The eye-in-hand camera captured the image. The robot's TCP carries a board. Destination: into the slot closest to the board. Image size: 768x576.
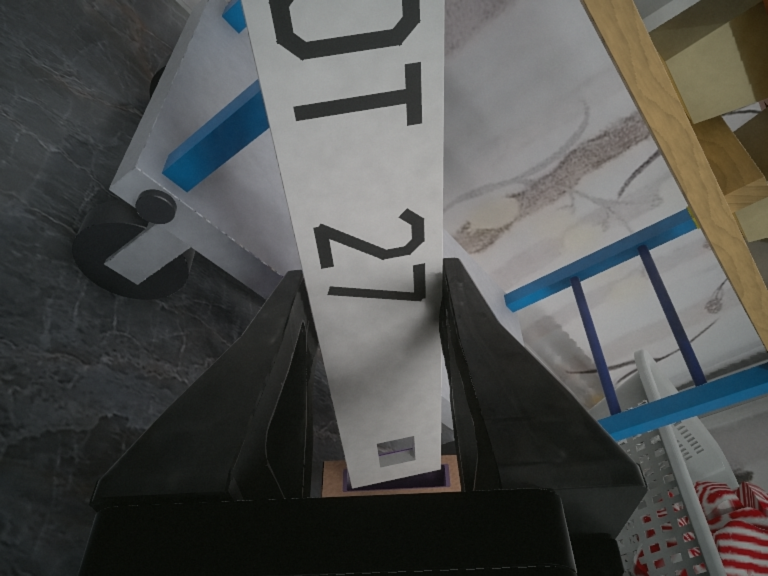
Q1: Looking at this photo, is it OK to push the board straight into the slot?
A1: Not yet. Turn the board 10 degrees clockwise, as seen from its tail end. Then push it straight in.
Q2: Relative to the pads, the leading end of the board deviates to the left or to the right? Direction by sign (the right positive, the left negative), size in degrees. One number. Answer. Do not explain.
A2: 0
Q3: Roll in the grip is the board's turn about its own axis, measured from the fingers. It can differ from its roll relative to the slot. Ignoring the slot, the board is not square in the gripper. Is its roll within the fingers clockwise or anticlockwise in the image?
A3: Anticlockwise
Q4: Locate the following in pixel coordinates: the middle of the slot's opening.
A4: (396, 477)
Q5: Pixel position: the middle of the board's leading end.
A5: (395, 473)
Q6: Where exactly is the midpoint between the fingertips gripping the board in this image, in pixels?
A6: (375, 284)
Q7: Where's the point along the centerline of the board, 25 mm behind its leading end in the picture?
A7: (391, 439)
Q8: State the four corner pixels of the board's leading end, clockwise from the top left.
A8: (349, 476), (437, 457), (441, 469), (351, 488)
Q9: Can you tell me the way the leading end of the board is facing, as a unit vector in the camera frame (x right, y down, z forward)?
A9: [0.06, 0.69, 0.72]
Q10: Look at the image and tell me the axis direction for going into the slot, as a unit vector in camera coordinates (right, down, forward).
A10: [0.08, 0.67, 0.73]
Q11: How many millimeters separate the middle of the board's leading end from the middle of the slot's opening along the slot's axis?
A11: 4.4 mm
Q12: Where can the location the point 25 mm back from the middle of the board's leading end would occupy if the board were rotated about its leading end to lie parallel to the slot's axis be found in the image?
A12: (390, 440)
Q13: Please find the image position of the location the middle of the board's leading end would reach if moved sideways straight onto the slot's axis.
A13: (395, 472)
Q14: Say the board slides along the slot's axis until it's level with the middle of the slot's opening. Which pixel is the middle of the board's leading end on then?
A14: (396, 478)
